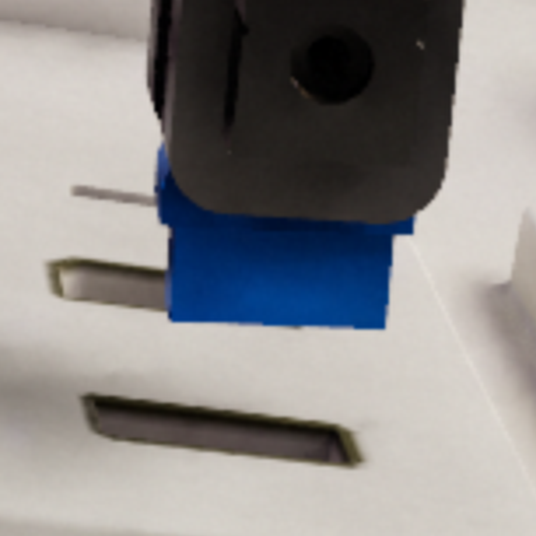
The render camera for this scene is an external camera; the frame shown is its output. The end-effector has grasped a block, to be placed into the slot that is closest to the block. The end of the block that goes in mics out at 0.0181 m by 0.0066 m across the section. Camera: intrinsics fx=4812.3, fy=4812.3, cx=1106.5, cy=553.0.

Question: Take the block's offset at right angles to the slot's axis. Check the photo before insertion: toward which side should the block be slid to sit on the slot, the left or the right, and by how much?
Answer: The left, 2.5 mm

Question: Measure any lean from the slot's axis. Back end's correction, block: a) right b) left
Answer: a

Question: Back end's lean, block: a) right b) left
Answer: b

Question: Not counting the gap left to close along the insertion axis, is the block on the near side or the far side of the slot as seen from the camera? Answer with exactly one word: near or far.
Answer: far

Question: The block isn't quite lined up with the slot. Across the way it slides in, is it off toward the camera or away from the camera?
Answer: away

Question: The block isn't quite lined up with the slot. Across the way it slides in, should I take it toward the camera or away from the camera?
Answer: toward
